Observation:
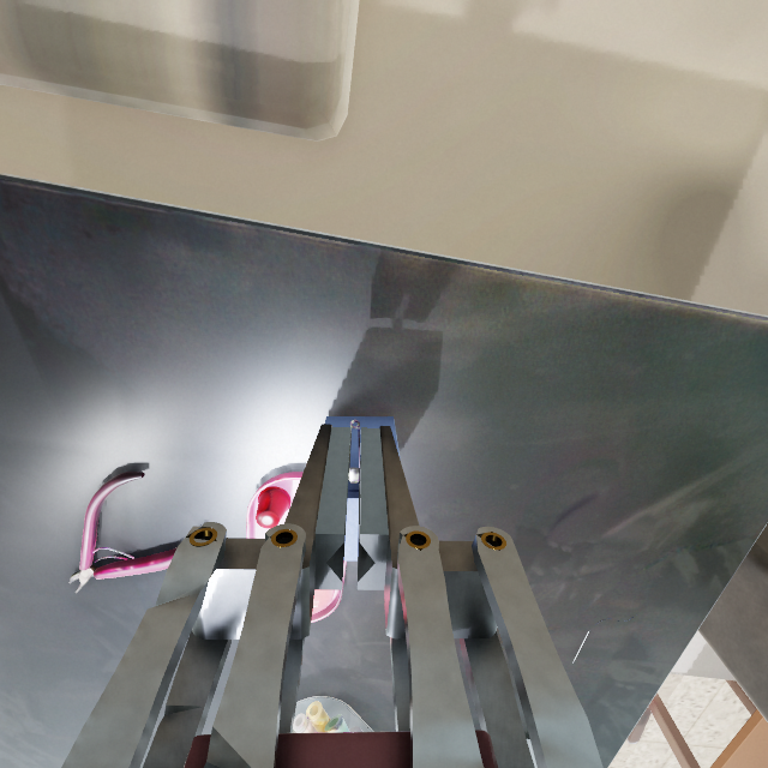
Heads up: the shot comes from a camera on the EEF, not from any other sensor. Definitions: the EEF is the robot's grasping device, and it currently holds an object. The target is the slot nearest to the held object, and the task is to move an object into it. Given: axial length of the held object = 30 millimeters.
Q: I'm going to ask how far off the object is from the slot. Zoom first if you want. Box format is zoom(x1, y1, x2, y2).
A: zoom(300, 400, 420, 520)
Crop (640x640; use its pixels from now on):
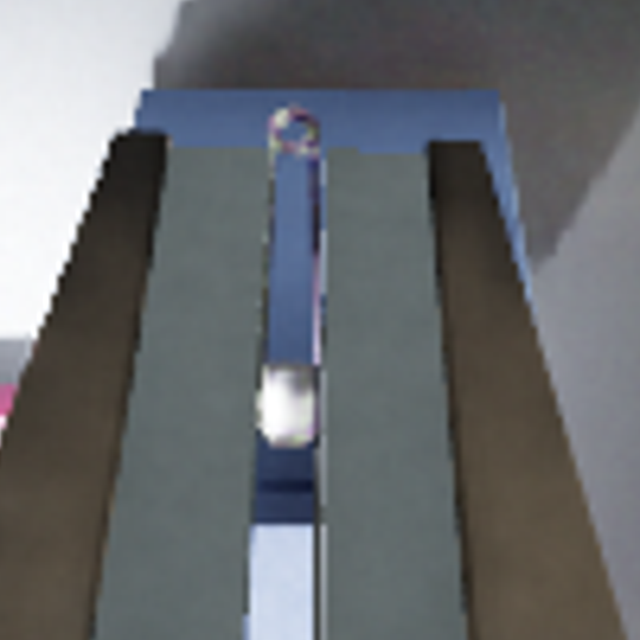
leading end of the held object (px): (288, 446)
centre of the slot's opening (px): (291, 485)
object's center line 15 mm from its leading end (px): (291, 279)
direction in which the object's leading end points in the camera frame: [-0.04, 0.94, 0.35]
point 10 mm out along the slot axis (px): (292, 378)
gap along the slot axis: 2.5 mm
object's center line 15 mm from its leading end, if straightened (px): (289, 283)
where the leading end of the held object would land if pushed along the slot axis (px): (288, 473)

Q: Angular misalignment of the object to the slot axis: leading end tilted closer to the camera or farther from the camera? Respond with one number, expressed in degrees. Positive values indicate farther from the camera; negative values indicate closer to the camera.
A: -2
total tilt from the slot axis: 2 deg
